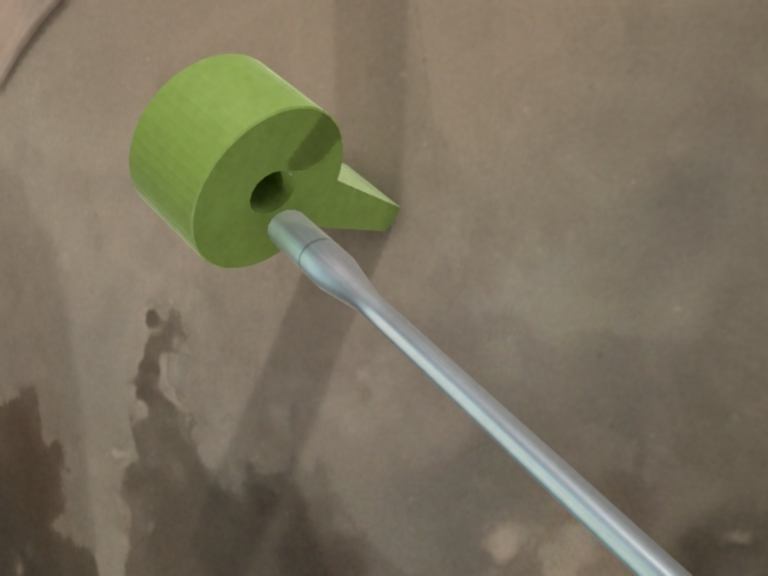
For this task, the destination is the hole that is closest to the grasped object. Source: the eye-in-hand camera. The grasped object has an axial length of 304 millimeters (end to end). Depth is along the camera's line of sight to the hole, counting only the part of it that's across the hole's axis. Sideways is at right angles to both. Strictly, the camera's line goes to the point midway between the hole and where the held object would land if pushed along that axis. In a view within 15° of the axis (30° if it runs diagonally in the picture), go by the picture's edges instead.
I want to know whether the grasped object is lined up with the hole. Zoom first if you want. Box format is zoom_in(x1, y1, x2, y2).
zoom_in(160, 90, 380, 310)
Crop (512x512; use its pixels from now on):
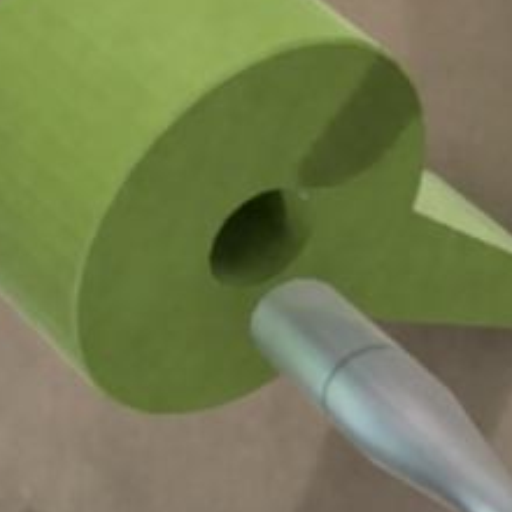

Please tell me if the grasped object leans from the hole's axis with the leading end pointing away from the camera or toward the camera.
away

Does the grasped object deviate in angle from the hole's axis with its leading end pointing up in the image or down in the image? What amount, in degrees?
0 degrees

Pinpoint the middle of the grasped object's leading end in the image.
(297, 320)

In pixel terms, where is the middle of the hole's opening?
(263, 238)

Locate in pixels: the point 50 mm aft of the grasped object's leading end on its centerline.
(500, 503)

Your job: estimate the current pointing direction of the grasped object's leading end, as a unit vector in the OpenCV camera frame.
[-0.58, -0.50, 0.65]

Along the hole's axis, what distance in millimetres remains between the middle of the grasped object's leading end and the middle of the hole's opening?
13.6 mm

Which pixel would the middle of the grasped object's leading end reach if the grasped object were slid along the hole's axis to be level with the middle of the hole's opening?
(237, 267)
